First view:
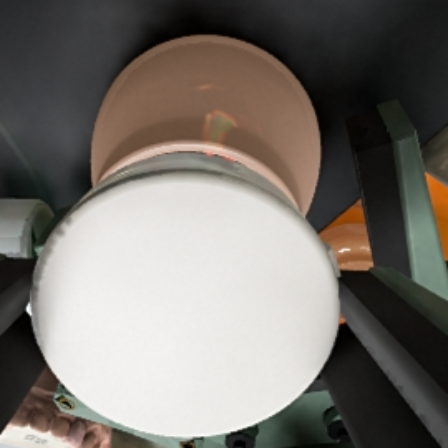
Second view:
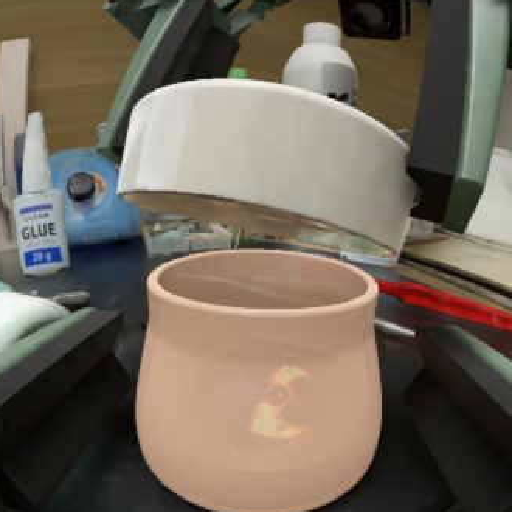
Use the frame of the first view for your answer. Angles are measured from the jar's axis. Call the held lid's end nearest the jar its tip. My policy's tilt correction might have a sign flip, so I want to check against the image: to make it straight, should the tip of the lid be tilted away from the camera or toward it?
The tip should be tilted toward the camera.
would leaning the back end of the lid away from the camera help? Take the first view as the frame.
yes
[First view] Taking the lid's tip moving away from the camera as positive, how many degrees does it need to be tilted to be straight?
-16°
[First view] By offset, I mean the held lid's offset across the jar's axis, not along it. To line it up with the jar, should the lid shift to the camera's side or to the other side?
the camera's side
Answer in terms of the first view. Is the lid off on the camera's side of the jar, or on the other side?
the other side
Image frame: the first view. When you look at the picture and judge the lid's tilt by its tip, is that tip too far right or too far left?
The tip is too far left.
